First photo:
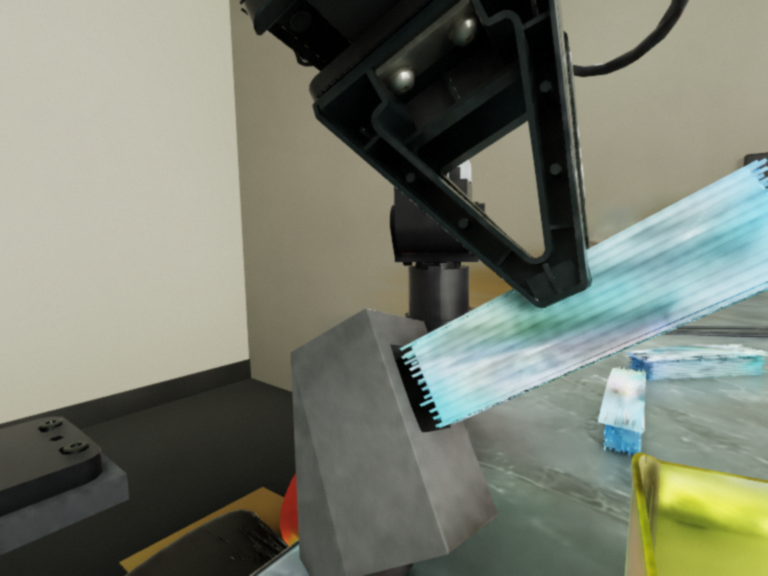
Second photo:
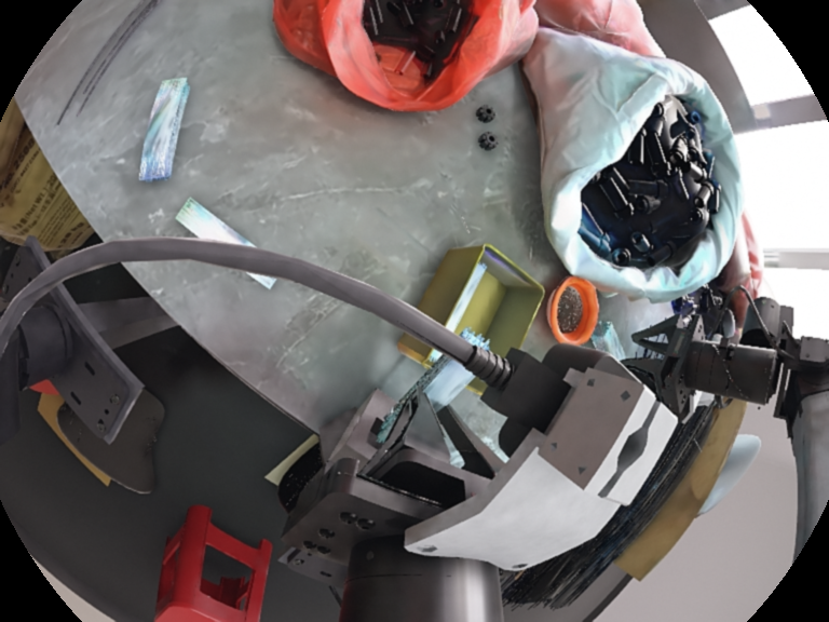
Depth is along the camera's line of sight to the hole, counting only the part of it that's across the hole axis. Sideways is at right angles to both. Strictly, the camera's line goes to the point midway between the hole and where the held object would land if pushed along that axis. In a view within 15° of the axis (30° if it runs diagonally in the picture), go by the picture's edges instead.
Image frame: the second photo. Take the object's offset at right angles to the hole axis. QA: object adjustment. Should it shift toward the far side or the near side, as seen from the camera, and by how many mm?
Near side, 2.2 mm
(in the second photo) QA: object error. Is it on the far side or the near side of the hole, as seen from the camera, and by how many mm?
Far side, 2.2 mm
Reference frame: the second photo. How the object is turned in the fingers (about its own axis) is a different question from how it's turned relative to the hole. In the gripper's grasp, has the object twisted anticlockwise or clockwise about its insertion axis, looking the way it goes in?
Clockwise
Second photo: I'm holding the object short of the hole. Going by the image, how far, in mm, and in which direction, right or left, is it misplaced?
2.5 mm, right
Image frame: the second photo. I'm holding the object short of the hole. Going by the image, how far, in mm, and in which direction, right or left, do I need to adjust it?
2.5 mm, left
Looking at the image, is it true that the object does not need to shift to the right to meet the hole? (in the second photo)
Yes
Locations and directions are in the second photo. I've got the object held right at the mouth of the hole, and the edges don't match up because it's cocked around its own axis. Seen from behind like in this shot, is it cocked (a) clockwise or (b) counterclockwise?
b
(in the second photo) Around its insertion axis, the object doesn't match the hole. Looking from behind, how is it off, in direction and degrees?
Counter-clockwise by 2°
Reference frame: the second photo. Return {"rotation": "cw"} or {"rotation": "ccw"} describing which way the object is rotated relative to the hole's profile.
{"rotation": "ccw"}
